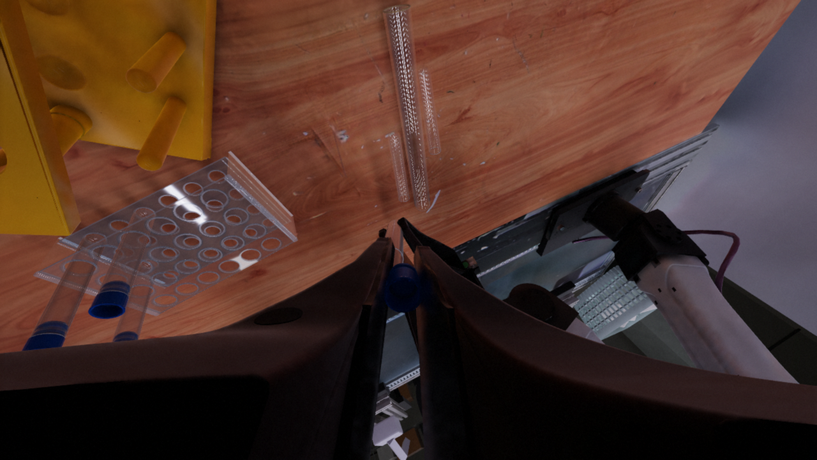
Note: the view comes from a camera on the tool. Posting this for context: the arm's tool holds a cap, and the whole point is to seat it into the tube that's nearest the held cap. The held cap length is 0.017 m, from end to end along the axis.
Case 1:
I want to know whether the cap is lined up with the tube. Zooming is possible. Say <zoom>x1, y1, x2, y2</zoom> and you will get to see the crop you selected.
<zoom>350, 210, 450, 310</zoom>
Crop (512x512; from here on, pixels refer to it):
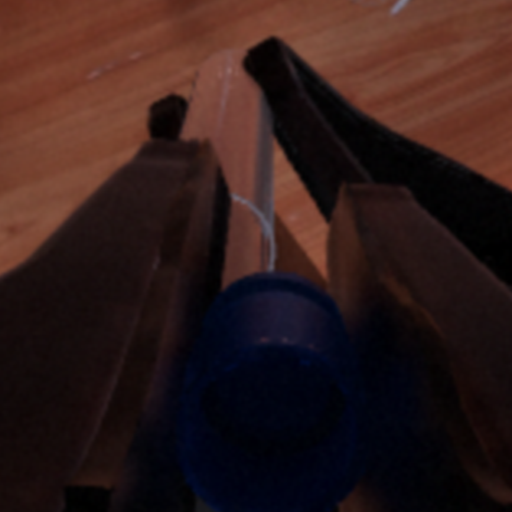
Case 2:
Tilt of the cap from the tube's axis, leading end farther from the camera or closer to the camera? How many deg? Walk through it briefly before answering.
Leading end at (273, 331)
10 mm back along its center line: (273, 390)
If it were straight, that would be at (273, 389)
The difference has a component of 1.8 px farther from the camera
At about 13.48 px/mm, that's 1.8 / 13.48 = 0.1 mm
Its tail end leans asin(0.1 / 10) = 1° that way, so its leading end points closer to the camera
Answer: closer, 1 degree
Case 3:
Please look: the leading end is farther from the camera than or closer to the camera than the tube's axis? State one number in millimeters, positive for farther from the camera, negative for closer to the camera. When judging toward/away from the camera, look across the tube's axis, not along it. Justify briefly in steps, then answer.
Leading end at (273, 331), tube at (211, 251)
Gap along the axis ≈ 25.4 mm
Pushed straight in, it lands at (273, 225)
Its miss has a component of 30.0 px closer to the camera
Scale that way ≈ 10.06 px/mm
Offset = 30.0 / 10.06 = 3.0 mm
Answer: -3.0
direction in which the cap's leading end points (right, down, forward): [-0.02, -0.24, 0.97]
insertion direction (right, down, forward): [-0.02, -0.23, 0.97]
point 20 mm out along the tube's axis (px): (200, 335)
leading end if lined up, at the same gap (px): (196, 363)
